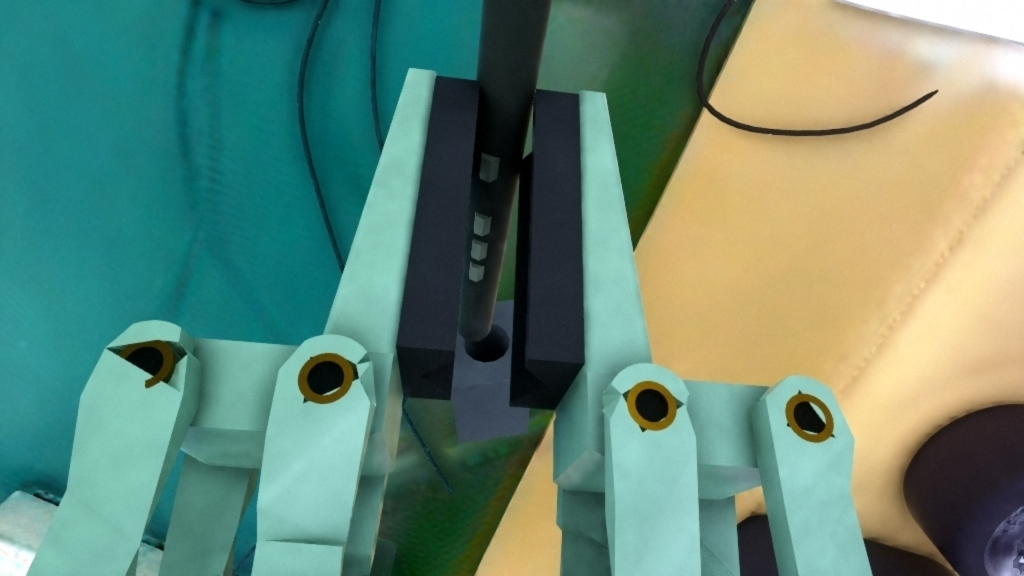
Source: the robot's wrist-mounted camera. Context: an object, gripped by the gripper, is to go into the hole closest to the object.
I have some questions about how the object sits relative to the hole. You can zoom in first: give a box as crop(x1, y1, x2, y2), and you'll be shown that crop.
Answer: crop(360, 240, 550, 430)
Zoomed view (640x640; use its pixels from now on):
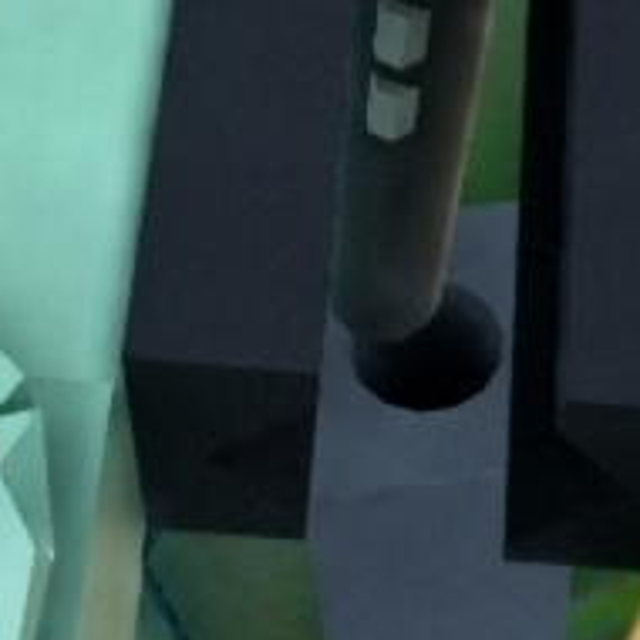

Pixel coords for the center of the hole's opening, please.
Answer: (426, 344)

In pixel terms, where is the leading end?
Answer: (381, 297)

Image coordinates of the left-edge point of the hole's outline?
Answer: (347, 348)

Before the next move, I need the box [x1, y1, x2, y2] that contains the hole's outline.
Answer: [347, 279, 503, 411]

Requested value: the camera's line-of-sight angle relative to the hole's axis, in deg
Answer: 32

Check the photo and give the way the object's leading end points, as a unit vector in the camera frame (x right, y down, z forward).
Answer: [-0.12, 0.52, 0.84]

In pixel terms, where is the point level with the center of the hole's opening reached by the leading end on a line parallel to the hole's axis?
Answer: (387, 378)

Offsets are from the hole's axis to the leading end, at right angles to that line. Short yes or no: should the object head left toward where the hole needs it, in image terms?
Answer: No

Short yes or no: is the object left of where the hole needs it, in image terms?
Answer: Yes

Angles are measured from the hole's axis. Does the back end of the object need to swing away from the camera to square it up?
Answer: Yes

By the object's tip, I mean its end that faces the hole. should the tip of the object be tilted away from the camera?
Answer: no

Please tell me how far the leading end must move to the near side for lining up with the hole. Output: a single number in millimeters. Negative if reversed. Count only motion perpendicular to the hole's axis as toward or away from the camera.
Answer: -3.7

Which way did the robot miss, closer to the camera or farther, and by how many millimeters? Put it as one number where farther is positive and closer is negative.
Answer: -3.7 mm

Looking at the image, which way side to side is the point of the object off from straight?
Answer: Left

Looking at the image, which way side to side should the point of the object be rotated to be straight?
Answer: Right
